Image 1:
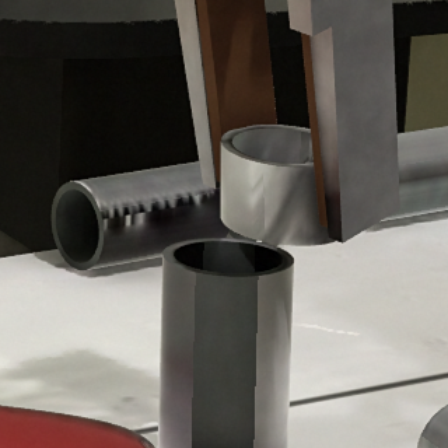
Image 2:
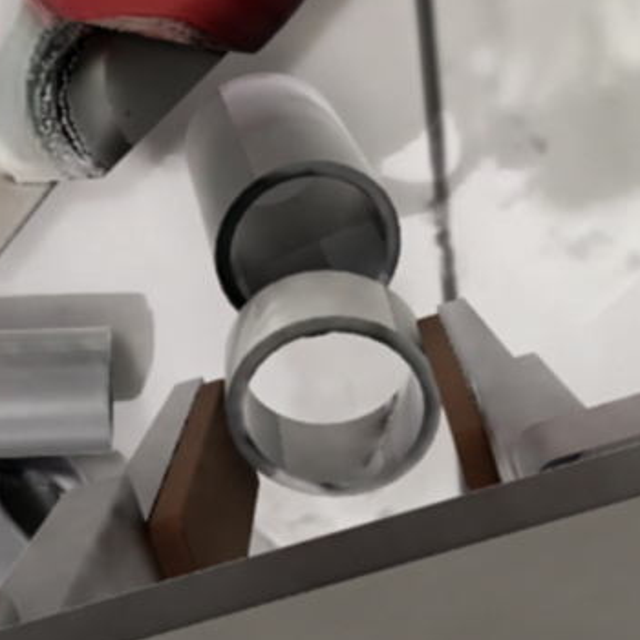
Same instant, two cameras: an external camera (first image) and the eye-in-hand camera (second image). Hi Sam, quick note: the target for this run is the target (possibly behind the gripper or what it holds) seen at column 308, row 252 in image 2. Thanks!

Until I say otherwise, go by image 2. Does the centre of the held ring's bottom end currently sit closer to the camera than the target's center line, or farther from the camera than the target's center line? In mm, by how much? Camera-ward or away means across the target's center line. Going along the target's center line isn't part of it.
12.9 mm farther

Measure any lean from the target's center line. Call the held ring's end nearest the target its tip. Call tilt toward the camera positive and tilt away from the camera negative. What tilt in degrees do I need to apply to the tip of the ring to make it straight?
+3.9°

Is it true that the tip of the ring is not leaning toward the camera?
Yes

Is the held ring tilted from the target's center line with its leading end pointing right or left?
right

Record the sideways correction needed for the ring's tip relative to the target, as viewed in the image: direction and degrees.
Left, 3.4°

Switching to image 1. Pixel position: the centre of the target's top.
(228, 256)

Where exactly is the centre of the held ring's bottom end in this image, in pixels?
(284, 225)

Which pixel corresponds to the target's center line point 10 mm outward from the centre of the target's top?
(231, 207)

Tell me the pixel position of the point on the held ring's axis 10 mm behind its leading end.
(286, 177)

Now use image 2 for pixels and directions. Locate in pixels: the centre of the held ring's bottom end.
(325, 354)

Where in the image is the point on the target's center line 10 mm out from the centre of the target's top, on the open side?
(318, 284)

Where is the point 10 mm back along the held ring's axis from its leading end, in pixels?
(331, 389)

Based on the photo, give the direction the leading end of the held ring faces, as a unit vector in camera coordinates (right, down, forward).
[-0.05, -0.35, 0.94]

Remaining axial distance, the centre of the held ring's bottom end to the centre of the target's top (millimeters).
4.7 mm

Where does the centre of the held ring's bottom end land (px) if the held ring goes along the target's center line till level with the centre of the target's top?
(320, 338)

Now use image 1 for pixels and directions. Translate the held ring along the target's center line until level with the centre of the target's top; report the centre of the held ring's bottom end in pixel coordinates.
(282, 248)

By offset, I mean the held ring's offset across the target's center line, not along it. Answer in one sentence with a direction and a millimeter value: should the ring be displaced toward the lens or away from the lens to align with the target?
It should be displaced 7.6 mm toward the lens.

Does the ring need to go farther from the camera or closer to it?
Closer to the camera, by 7.6 mm.
